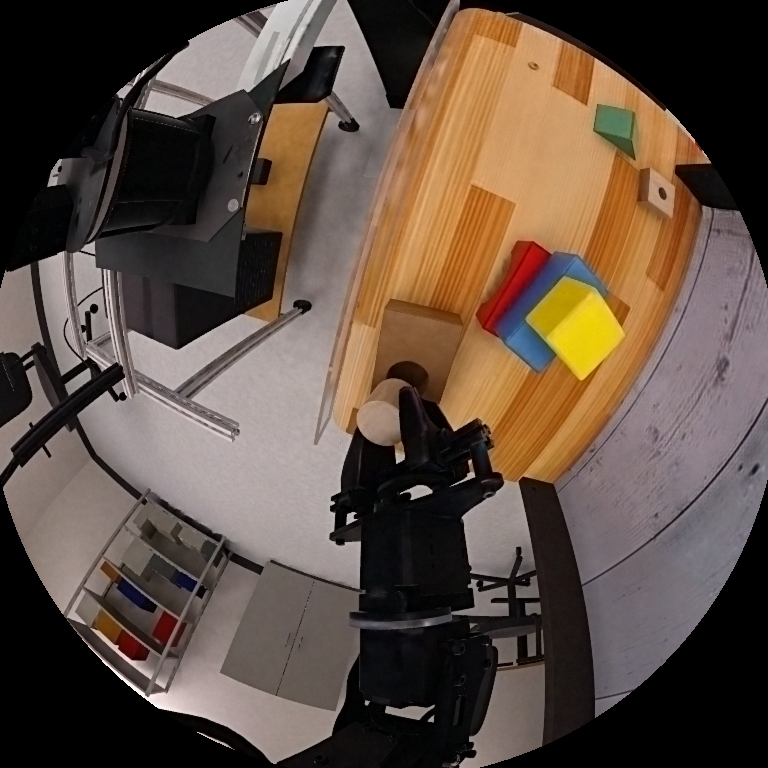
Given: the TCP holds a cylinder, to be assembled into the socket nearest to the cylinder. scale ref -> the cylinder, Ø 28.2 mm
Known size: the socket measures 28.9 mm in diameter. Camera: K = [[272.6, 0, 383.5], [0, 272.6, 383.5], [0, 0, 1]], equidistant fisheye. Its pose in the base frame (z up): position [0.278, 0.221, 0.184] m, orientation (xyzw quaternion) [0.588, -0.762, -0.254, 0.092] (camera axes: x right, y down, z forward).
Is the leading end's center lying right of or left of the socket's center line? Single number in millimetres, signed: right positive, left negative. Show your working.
Leading end at (396, 399), socket at (407, 380)
Gap along the axis ≈ 16.7 mm
Pushed straight in, it lands at (399, 385)
Its miss has a component of 7.1 px left
Scale that way ≈ 1.51 px/mm
Offset = 7.1 / 1.51 = 4.7 mm
So: -4.7
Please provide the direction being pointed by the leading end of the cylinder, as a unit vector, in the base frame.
[-0.12, -0.12, -0.99]
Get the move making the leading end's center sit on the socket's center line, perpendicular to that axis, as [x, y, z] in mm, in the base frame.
[2.4, -6.3, 0.0]
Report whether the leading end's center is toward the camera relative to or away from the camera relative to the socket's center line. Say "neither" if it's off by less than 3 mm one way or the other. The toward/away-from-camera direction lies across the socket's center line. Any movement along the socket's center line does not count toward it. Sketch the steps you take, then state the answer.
Leading end at (396, 399), socket at (407, 380)
Gap along the axis ≈ 16.7 mm
Pushed straight in, it lands at (399, 385)
Its miss has a component of 6.2 px away from the camera
Scale that way ≈ 1.3 px/mm
Offset = 6.2 / 1.3 = 4.8 mm
So: away
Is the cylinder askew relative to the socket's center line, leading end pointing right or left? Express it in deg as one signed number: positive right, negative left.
9
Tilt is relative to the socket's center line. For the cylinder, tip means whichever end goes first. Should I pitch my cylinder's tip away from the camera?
No.
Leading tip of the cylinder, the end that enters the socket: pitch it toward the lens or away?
Toward the lens
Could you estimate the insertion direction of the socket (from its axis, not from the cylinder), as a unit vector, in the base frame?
[0.00, 0.00, -1.00]
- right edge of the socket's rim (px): (428, 385)
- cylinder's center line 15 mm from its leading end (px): (389, 411)
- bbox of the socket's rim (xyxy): [385, 360, 429, 399]
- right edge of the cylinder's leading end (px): (418, 405)
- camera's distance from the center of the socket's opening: 18.0 cm
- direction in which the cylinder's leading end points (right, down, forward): [0.30, -0.40, 0.86]
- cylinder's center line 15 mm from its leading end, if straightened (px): (392, 413)
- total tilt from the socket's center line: 10°
